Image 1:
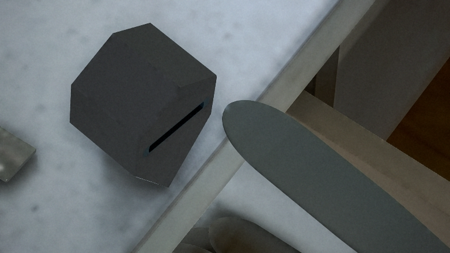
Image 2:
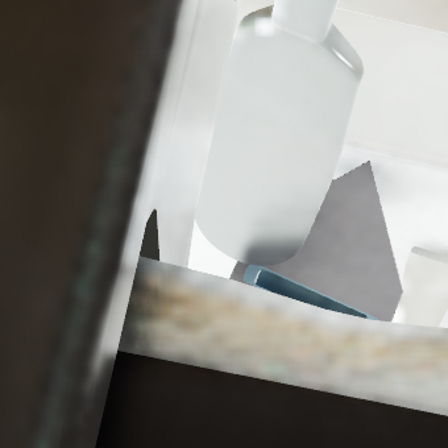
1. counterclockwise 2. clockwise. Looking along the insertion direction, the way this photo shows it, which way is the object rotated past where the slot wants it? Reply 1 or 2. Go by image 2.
1

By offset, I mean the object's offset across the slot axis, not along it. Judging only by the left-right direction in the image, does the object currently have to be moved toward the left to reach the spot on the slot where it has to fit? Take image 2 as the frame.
No
